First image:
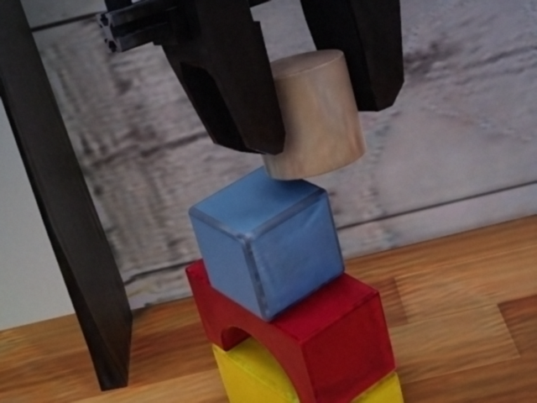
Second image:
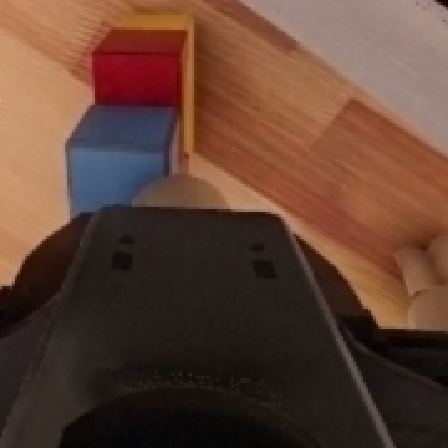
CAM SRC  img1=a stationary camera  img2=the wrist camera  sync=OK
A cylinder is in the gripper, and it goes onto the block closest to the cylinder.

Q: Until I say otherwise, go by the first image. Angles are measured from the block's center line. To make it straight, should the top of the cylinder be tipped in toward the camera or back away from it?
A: It should be tipped 13 degrees in toward the camera.
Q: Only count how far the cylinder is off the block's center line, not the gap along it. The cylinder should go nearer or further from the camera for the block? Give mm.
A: Nearer, 4.1 mm.
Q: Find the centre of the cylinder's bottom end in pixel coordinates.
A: (316, 162)
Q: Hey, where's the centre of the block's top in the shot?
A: (255, 197)
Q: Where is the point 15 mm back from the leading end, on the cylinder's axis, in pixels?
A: (303, 111)
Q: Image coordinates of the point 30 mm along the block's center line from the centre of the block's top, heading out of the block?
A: (229, 103)
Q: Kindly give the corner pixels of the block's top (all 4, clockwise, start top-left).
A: (184, 207), (267, 160), (328, 187), (242, 239)
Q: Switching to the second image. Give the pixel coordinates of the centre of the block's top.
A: (117, 192)
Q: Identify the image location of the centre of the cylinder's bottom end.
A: (180, 225)
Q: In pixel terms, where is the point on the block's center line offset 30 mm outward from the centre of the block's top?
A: (89, 262)
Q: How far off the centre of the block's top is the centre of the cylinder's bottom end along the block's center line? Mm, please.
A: 4.0 mm
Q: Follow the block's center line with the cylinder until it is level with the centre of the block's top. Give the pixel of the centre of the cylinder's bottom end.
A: (182, 216)
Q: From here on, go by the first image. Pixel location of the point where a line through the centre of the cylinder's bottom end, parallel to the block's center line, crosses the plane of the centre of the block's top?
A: (319, 174)
